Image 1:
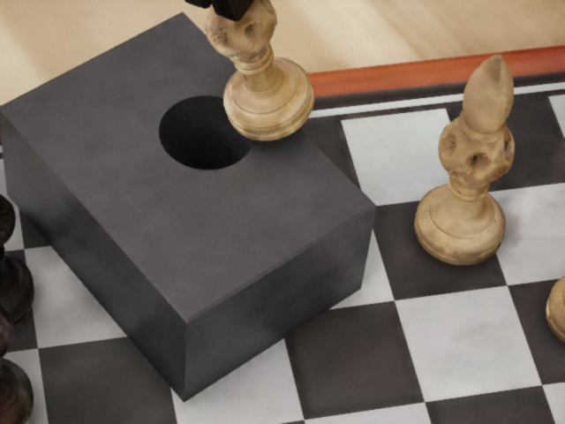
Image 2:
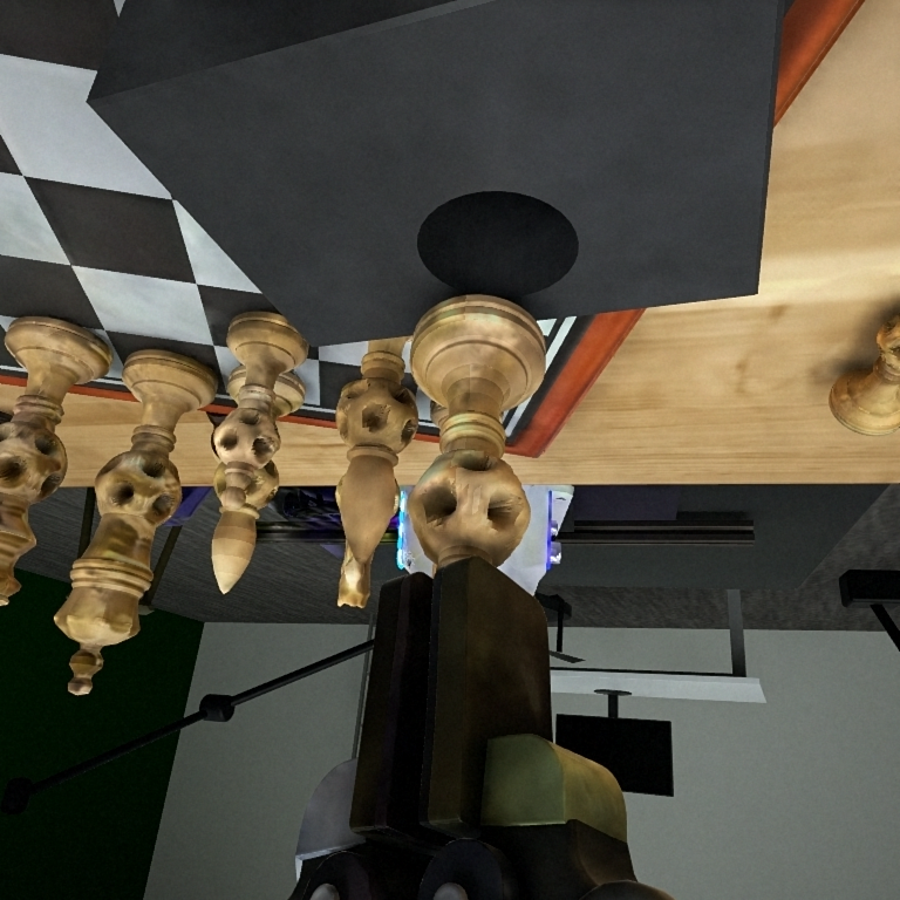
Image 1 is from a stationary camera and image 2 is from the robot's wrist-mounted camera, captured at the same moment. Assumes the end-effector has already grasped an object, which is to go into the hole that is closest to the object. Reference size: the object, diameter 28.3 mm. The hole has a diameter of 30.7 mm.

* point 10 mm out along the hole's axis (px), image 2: (494, 293)

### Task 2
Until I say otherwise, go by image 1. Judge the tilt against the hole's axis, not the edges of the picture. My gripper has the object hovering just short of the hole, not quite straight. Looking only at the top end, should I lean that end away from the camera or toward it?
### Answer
Away from the camera.
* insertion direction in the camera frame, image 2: [0.08, -0.91, 0.40]
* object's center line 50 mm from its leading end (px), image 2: (462, 545)
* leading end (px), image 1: (271, 104)

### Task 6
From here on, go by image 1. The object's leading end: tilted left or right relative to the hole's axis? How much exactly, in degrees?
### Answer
right, 15°

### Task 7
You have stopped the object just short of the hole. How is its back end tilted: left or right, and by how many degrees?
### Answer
Left, 15°
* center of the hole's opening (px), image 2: (497, 249)

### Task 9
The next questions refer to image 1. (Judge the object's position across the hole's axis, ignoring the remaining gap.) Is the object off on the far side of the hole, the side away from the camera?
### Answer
Yes

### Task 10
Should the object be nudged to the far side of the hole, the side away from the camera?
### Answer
No
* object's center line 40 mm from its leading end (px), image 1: (243, 30)
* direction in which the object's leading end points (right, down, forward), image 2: [0.08, -0.76, 0.64]
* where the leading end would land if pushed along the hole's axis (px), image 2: (481, 310)
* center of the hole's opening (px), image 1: (206, 132)
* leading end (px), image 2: (478, 345)
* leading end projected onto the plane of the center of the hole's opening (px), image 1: (269, 122)
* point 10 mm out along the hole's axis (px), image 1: (207, 111)
